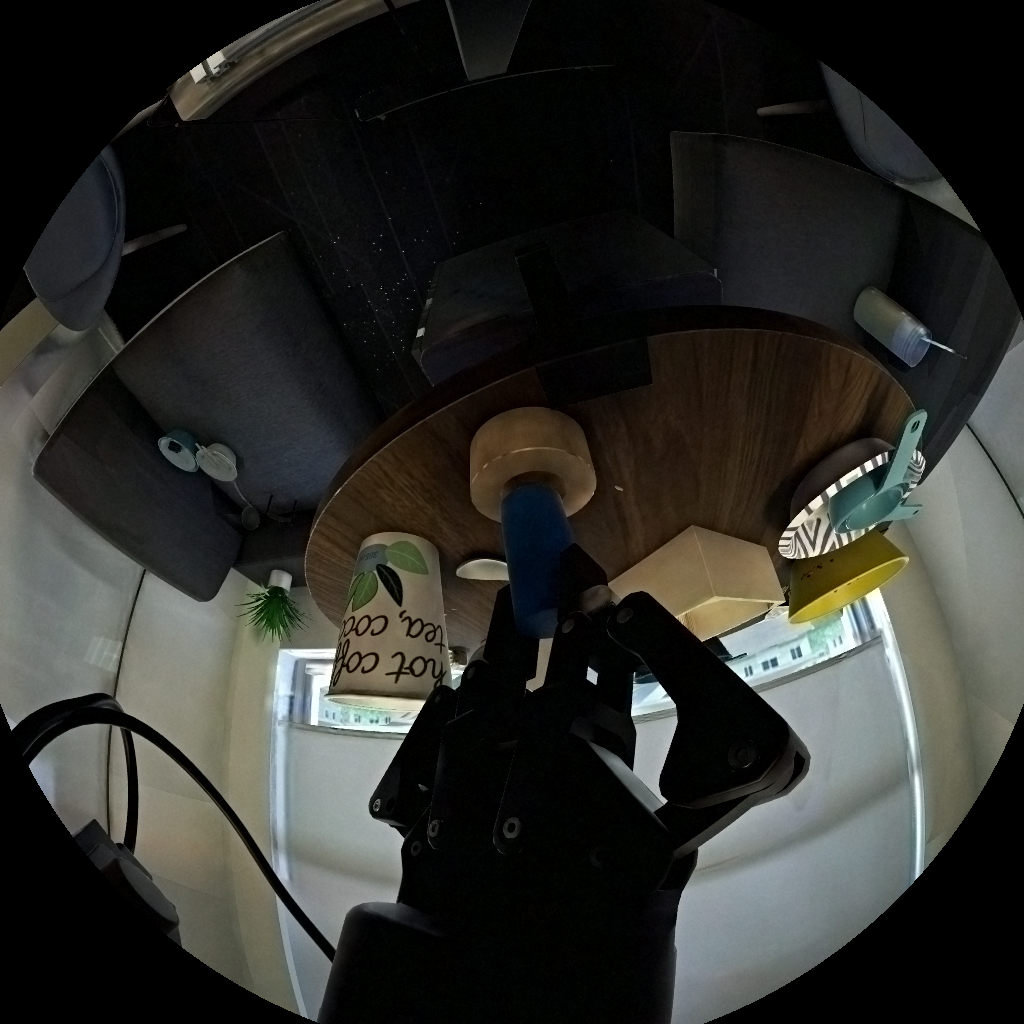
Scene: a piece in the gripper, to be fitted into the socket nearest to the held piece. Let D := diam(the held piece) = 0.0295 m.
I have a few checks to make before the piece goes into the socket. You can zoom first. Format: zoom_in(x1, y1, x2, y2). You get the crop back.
zoom_in(380, 450, 620, 690)
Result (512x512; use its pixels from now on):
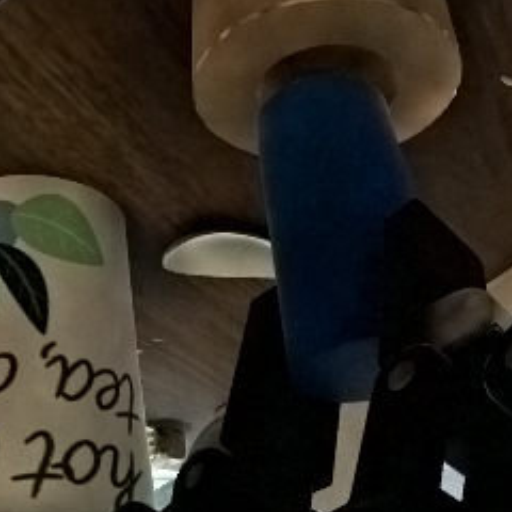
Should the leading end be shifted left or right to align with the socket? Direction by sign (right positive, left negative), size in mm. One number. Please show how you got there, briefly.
Leading end at (321, 121), socket at (328, 90)
Gap along the axis ≈ 8.1 mm
Pushed straight in, it lands at (318, 92)
Its miss has a component of 9.9 px left
Scale that way ≈ 4.45 px/mm
Offset = 9.9 / 4.45 = 2.2 mm
=> 2.2
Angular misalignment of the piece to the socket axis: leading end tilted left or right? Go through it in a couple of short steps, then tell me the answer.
Leading end at (321, 121)
50 mm back along its center line: (363, 325)
If it were straight, that would be at (345, 338)
The difference has a component of 19.5 px right
At about 5.4 px/mm, that's 19.5 / 5.4 = 3.6 mm
Its tail end leans asin(3.6 / 50) = 4° that way, so its leading end points left
=> left
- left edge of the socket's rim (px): (257, 99)
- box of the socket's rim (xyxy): [257, 44, 398, 131]
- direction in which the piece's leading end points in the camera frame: [-0.12, -0.75, 0.65]
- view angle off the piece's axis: 49 deg
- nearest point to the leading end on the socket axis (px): (331, 120)
